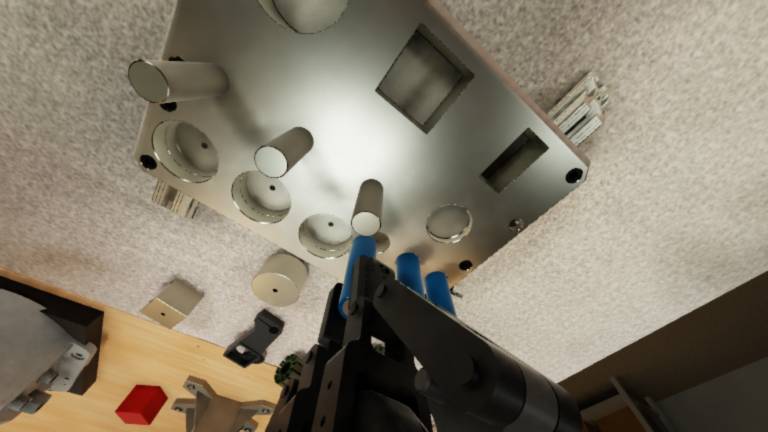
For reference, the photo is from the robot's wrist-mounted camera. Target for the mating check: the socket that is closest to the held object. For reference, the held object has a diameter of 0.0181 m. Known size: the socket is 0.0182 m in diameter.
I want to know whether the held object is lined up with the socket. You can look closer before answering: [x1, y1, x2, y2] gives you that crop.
[310, 190, 410, 290]
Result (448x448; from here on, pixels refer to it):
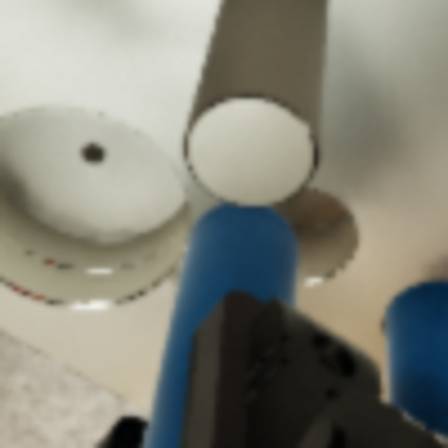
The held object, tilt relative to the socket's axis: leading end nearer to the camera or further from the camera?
Further
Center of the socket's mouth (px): (300, 236)
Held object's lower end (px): (243, 247)
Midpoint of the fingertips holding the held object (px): (222, 438)
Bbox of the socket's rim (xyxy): [245, 190, 356, 281]
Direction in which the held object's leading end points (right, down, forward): [0.00, -0.40, 0.92]
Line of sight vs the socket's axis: 36°
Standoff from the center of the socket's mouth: 3 mm
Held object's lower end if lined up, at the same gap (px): (299, 247)
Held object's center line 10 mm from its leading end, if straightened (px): (237, 285)
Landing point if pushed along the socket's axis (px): (245, 236)
